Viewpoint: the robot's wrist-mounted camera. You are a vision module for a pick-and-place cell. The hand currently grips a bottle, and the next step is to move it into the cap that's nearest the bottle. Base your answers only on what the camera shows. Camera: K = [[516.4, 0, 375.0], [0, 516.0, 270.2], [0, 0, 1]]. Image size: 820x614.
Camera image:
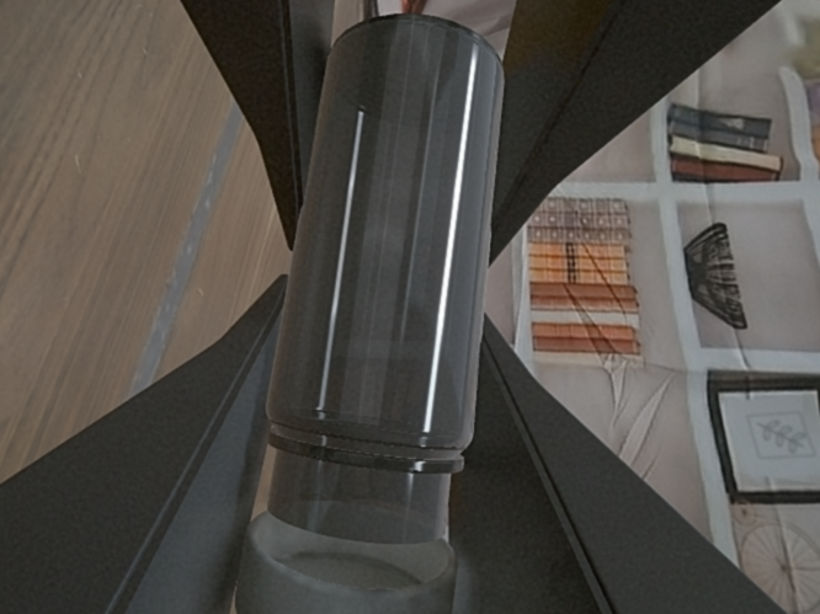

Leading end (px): (356, 515)
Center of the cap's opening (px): (352, 537)
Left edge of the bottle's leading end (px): (268, 502)
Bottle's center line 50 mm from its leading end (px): (393, 235)
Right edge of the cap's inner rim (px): (447, 552)
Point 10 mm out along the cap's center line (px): (361, 476)
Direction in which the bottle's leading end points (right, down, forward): [-0.13, 0.97, -0.22]
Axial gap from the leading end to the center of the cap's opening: 3.7 mm
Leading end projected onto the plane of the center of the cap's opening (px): (353, 537)
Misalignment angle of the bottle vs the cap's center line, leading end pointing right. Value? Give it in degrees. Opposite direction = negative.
1
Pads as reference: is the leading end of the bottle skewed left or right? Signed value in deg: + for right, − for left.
-1
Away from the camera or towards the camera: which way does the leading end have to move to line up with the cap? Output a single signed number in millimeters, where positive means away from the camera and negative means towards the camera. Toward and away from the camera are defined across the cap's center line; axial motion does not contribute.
0.1
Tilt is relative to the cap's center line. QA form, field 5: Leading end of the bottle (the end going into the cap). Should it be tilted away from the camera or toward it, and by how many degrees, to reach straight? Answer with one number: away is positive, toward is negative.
7°
